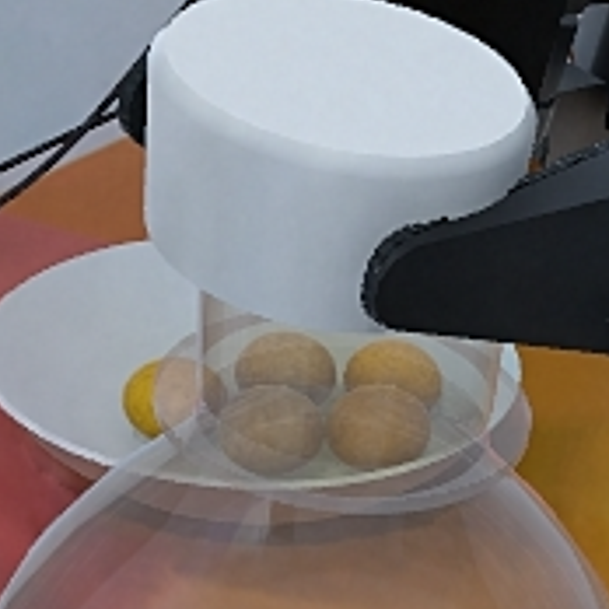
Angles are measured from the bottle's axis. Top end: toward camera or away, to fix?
away
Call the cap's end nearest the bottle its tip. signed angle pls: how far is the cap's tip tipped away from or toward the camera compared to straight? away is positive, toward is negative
+7°
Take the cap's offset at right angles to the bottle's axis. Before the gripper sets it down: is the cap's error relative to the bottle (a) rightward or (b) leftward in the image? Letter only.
b
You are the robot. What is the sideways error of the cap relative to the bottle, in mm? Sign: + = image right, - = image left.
-3 mm
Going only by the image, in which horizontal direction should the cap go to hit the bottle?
Rightward
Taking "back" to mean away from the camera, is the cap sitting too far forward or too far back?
too far forward
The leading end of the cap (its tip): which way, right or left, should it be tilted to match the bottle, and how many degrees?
Right, 2°
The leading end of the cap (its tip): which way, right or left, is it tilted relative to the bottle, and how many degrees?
Left, 2°
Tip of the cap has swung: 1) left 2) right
1
